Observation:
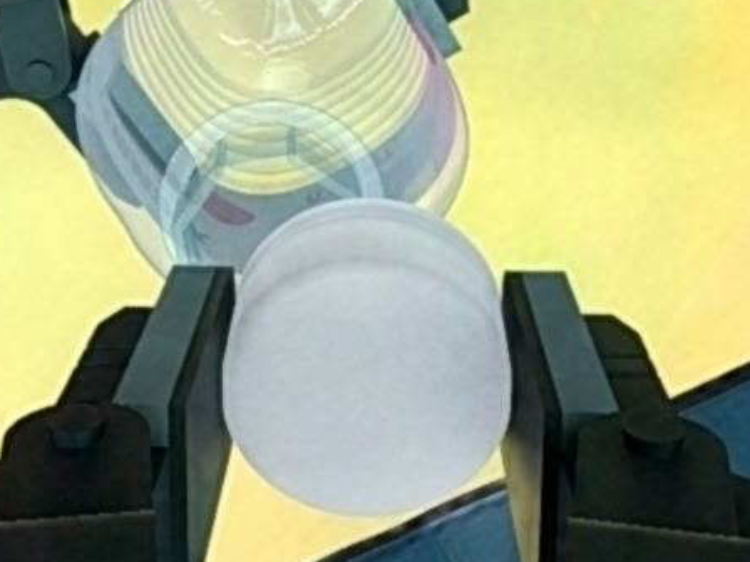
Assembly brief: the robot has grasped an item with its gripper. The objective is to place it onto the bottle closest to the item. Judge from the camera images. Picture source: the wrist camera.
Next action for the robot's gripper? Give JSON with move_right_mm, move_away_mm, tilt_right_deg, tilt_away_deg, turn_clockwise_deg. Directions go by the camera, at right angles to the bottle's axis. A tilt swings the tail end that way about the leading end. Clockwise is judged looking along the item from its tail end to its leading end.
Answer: {"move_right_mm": -11.5, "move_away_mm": -3.1, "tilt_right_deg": 4, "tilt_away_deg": -6, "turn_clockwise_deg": 0}
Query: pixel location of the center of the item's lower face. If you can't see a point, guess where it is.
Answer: x=367, y=319
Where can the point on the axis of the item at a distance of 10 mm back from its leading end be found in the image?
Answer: x=366, y=364
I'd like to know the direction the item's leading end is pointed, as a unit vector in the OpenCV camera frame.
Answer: [0.02, -0.31, 0.95]
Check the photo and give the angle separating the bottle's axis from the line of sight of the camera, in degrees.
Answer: 21.1 deg
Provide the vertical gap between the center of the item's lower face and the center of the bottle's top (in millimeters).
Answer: 16.2 mm
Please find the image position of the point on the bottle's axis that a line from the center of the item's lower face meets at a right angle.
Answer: x=269, y=300
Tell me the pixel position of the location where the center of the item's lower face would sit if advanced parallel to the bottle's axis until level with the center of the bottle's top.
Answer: x=361, y=268
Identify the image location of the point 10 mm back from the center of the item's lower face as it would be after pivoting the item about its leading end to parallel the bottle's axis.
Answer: x=372, y=356
